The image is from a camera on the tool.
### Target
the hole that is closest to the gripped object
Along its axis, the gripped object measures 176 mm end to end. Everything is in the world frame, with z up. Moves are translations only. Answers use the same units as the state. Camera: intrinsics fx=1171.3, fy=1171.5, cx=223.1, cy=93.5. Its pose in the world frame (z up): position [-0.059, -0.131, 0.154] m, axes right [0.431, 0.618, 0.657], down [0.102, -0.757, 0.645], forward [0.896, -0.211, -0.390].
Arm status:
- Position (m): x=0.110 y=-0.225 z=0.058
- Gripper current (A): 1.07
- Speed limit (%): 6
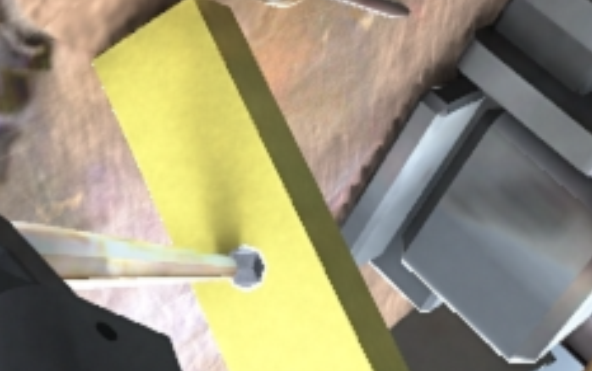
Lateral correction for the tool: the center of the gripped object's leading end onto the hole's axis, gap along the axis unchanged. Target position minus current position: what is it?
x=0.000 y=0.003 z=0.003
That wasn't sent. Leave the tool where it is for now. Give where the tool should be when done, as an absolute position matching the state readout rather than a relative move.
x=0.110 y=-0.225 z=0.058
